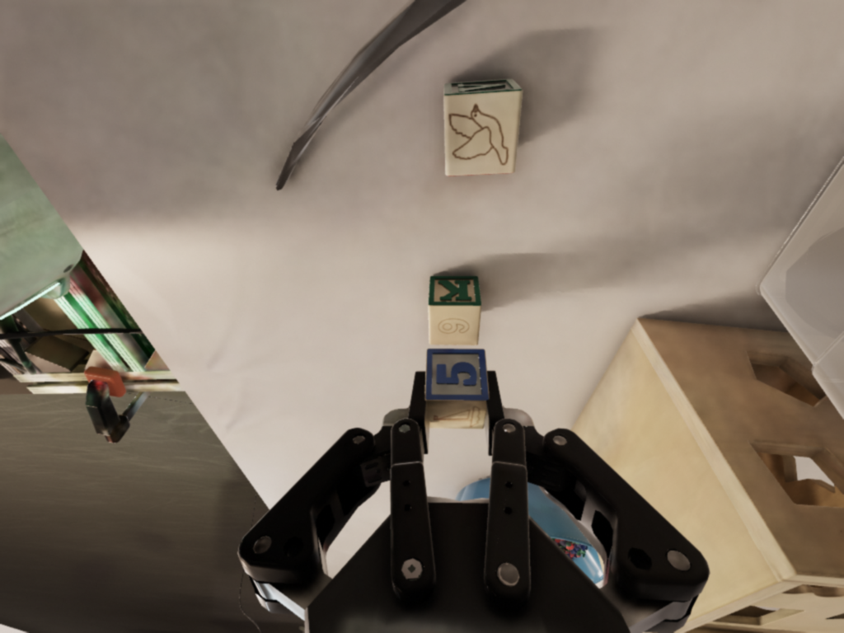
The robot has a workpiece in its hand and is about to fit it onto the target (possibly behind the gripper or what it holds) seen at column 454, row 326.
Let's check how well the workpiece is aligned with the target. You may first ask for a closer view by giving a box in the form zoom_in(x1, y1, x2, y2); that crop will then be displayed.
zoom_in(380, 250, 580, 450)
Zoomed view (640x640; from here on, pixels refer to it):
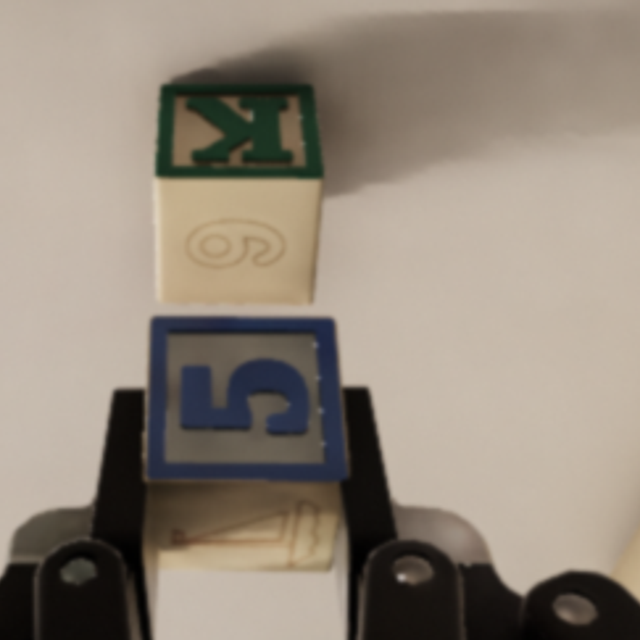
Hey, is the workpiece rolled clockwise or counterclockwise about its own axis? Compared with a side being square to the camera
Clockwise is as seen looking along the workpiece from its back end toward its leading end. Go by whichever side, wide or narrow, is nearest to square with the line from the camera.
clockwise
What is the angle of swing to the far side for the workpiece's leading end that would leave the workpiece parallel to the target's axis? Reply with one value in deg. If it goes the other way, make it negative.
10.3
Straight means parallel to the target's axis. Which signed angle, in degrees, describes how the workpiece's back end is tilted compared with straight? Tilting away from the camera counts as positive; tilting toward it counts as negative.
+10.3°
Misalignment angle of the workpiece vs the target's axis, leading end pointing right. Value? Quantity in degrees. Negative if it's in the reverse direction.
0.0
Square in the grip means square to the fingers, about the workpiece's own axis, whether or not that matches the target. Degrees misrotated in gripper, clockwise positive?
+2.4°
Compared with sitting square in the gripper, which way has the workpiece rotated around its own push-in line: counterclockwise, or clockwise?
It has rotated clockwise, by 2.4 degrees.
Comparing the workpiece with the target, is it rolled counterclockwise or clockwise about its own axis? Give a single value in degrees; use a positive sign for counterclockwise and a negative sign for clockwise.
0.2
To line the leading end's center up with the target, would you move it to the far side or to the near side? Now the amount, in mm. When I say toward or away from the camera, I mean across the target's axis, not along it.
near side, 7.1 mm
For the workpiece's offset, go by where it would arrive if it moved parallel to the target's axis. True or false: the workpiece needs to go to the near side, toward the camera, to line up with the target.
True
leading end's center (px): (239, 367)
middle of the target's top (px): (237, 244)
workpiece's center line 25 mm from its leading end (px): (243, 504)
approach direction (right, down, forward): [0.05, -0.64, 0.77]
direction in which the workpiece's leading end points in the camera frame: [0.04, -0.76, 0.65]
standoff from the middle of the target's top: 23.4 mm
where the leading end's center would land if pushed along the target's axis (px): (237, 274)
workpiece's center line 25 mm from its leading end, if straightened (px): (242, 488)
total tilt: 10.3°
